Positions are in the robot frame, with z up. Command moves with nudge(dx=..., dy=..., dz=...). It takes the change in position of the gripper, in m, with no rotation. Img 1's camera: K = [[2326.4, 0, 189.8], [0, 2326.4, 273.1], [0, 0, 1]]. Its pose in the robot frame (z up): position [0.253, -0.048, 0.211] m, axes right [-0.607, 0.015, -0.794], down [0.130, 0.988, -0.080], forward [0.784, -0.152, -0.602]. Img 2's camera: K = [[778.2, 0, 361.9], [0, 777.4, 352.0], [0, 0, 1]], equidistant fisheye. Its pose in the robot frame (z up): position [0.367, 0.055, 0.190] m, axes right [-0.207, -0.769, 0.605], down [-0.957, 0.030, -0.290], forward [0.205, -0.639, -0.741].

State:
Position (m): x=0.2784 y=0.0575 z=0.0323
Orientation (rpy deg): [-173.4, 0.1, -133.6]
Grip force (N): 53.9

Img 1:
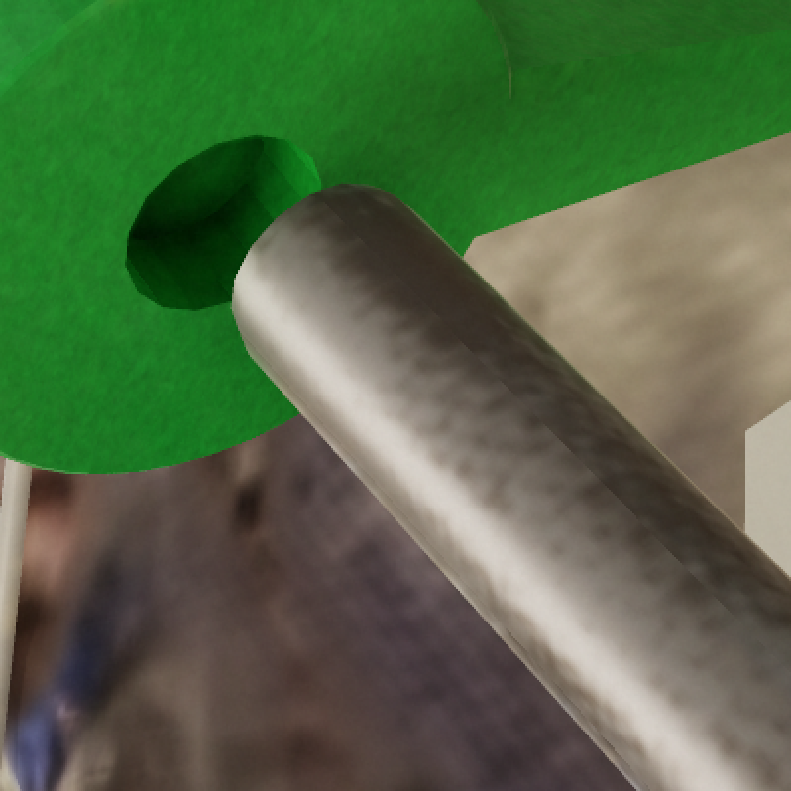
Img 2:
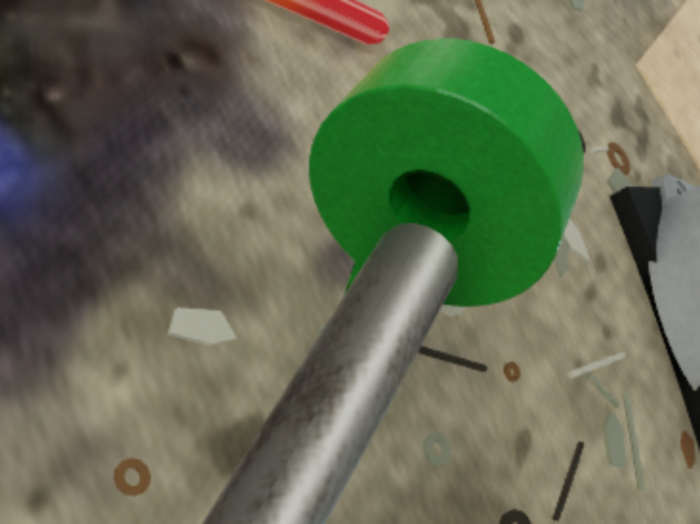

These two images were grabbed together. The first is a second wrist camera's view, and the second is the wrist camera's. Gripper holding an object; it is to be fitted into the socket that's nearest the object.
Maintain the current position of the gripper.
nudge(dx=0.0000, dy=0.0000, dz=0.0000)

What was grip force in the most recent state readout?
53.9 N

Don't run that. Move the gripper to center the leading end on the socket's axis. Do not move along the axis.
nudge(dx=0.0038, dy=0.0037, dz=0.0009)
